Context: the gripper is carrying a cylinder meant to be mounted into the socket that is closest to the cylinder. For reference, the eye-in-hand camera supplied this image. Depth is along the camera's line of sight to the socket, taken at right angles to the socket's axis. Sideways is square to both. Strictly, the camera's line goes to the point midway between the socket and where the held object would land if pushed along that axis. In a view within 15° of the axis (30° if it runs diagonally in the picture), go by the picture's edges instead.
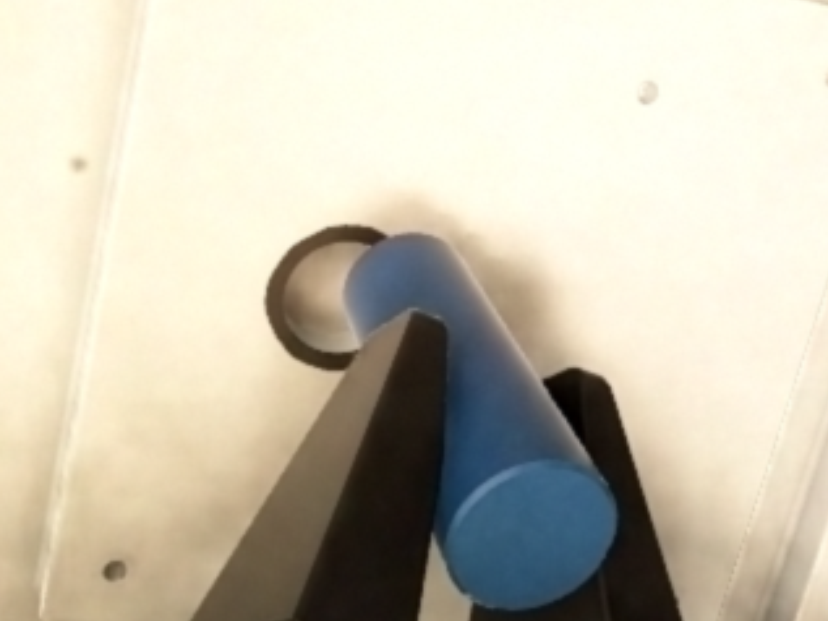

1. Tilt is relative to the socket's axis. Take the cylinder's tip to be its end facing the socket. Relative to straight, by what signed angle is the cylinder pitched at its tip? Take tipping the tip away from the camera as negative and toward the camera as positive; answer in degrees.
+5°
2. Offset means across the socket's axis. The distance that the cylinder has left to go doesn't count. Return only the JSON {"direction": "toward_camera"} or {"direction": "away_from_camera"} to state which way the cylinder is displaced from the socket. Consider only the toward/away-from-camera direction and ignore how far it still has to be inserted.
{"direction": "toward_camera"}
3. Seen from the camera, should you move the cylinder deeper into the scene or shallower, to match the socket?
Deeper
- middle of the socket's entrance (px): (343, 299)
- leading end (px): (405, 290)
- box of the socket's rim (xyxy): [283, 242, 403, 355]
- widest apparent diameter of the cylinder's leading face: 130 px
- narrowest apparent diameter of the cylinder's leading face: 111 px
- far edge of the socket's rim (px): (371, 346)
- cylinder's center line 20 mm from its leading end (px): (447, 372)
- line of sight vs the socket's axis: 24°
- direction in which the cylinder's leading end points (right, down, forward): [-0.25, -0.38, 0.89]
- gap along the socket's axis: 20 mm
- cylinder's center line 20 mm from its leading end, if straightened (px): (448, 355)
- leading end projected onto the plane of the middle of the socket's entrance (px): (372, 239)
